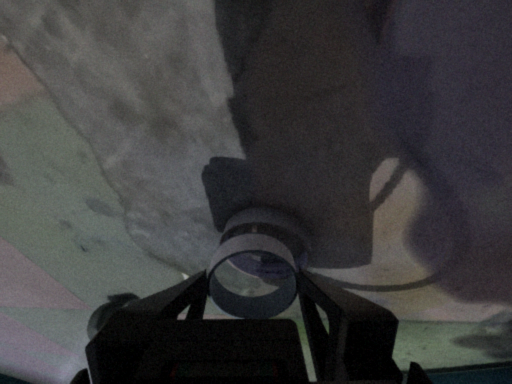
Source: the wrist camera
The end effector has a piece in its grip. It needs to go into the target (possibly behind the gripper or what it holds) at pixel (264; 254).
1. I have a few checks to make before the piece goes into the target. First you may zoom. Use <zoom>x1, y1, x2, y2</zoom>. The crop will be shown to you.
<zoom>190, 120, 380, 310</zoom>
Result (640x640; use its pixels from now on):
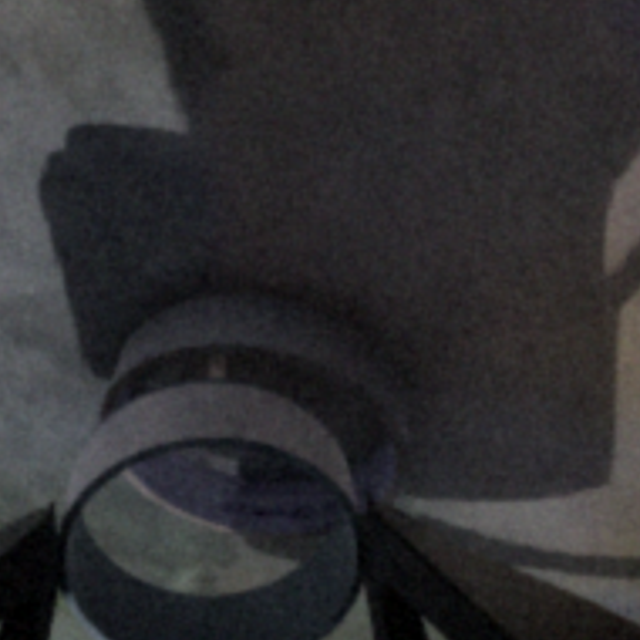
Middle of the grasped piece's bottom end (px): [210, 496]
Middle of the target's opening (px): [249, 453]
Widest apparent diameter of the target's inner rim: 288 px
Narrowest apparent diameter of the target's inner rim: 172 px
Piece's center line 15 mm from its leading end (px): [211, 548]
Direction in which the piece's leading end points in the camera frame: [-0.03, -0.39, 0.92]
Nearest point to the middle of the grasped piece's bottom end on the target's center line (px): [238, 516]
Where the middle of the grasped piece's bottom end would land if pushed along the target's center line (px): [223, 434]
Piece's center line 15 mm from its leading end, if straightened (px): [197, 561]

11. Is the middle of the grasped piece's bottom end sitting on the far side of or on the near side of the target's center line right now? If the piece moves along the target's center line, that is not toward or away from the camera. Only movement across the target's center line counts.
Near side

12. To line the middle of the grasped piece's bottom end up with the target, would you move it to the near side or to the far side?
Far side

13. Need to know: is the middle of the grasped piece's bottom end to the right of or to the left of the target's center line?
Left

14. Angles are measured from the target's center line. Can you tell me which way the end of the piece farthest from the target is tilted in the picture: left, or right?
Right

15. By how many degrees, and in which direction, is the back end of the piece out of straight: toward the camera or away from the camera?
18°, toward the camera
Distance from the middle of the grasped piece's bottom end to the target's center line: 9 mm
